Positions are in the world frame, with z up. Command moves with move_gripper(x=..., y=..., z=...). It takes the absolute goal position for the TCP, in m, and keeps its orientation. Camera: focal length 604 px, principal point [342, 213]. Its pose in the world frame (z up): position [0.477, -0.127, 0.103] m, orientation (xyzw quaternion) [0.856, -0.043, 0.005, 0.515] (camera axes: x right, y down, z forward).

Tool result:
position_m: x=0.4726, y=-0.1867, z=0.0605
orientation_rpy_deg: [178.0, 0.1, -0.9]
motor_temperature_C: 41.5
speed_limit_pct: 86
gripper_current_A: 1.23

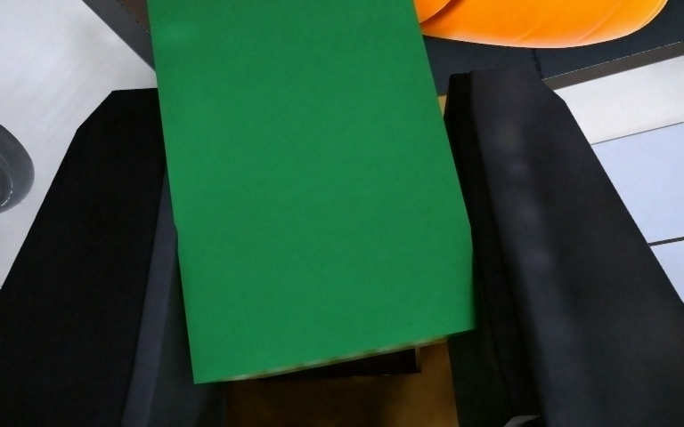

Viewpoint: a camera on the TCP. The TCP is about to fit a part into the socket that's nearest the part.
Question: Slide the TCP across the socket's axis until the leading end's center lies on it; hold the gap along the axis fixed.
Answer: move_gripper(x=0.4708, y=-0.1867, z=0.0604)

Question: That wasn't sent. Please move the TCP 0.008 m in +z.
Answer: move_gripper(x=0.4726, y=-0.1867, z=0.0685)

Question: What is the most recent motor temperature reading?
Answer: 41.5 C
